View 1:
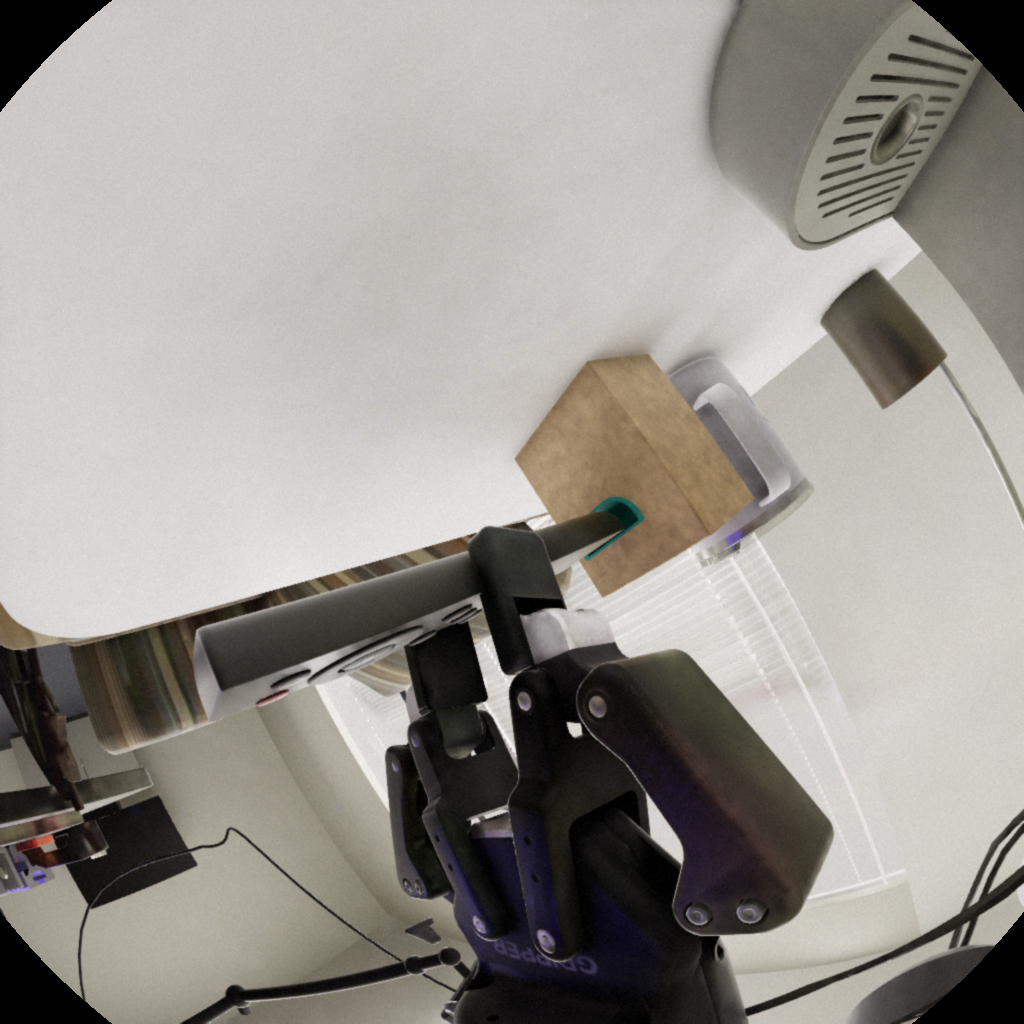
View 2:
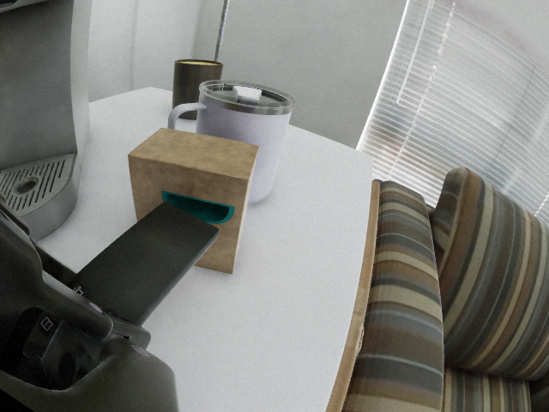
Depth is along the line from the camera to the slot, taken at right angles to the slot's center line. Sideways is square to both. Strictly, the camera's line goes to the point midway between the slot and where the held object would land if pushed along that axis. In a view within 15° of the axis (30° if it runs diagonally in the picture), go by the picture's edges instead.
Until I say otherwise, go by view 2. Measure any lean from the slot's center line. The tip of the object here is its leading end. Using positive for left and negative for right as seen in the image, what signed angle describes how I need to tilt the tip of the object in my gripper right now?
17°
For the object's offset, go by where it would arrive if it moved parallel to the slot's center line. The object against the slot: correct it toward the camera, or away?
away
